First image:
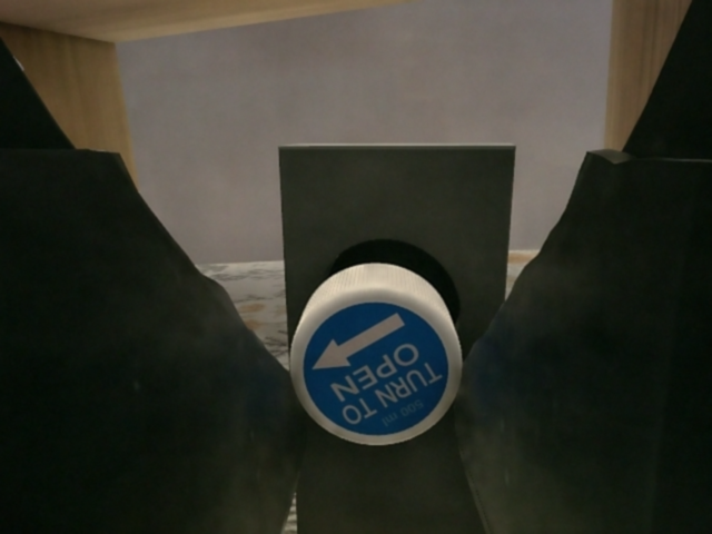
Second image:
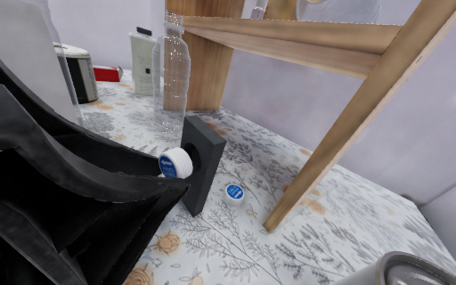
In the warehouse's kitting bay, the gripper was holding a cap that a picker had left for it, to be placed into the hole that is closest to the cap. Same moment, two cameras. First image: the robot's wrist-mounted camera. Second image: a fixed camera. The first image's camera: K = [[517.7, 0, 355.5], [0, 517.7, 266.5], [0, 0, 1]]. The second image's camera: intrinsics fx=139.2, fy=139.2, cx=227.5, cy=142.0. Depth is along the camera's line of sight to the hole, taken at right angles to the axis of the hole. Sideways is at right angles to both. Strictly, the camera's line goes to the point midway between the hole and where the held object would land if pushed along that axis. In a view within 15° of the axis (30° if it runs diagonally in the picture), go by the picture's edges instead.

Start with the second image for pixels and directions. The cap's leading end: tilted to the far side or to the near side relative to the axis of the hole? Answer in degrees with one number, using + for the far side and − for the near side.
7

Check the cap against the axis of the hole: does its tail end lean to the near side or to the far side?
Near side

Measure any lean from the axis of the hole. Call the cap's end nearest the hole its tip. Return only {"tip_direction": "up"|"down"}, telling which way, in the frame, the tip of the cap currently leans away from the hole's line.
{"tip_direction": "up"}

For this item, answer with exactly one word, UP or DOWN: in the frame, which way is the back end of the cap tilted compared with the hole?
DOWN

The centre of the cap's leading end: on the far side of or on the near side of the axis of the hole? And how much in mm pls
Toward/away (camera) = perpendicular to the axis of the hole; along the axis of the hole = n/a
Far side, 1.6 mm

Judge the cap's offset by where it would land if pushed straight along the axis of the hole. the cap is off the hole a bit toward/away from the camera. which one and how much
away, 1.6 mm
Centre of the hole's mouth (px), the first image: [385, 310]
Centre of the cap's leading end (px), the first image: [375, 336]
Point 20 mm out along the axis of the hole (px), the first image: [368, 348]
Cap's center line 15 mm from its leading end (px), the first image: [375, 369]
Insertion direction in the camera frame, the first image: [0.21, -0.26, 0.94]
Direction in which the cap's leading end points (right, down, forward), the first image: [0.04, -0.25, 0.97]
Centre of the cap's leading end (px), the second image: [182, 161]
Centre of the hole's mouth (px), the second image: [191, 157]
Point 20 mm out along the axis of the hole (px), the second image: [172, 164]
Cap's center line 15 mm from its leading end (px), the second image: [168, 168]
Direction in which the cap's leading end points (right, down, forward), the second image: [0.56, -0.30, 0.77]
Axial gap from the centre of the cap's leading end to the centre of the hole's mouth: 10.1 mm
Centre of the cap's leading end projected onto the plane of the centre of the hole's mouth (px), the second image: [191, 158]
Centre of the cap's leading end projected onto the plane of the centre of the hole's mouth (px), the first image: [384, 318]

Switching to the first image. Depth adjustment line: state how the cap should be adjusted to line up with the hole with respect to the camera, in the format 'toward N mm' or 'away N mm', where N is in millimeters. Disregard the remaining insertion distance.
toward 1.8 mm

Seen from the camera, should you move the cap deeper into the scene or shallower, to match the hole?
Shallower
